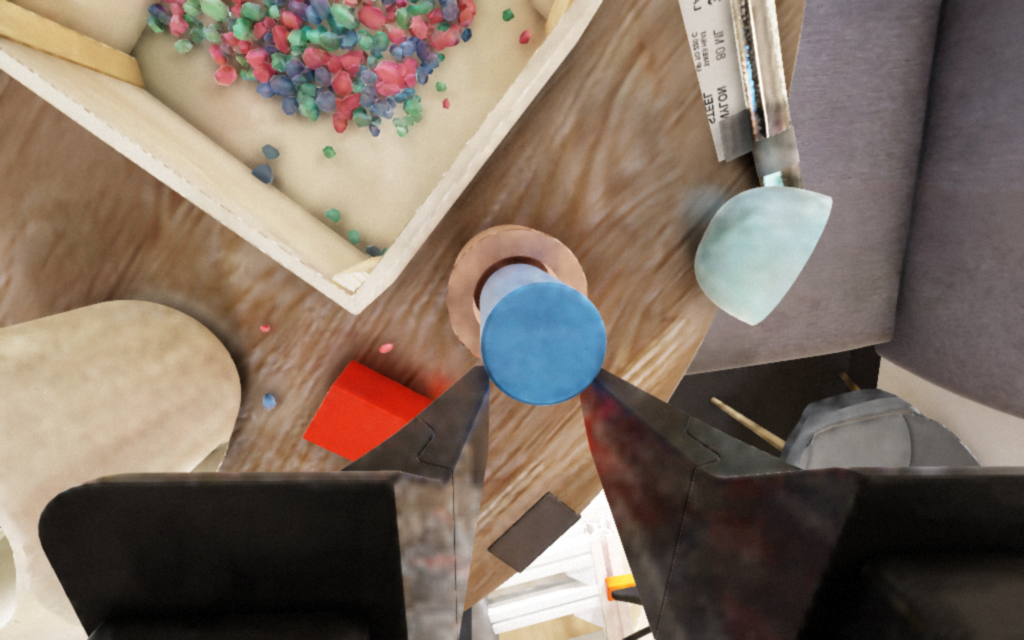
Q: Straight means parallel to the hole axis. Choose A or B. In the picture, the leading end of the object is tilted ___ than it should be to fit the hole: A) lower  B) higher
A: A
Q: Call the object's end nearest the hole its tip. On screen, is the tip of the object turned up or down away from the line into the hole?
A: down
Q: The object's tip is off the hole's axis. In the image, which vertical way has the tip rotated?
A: Down
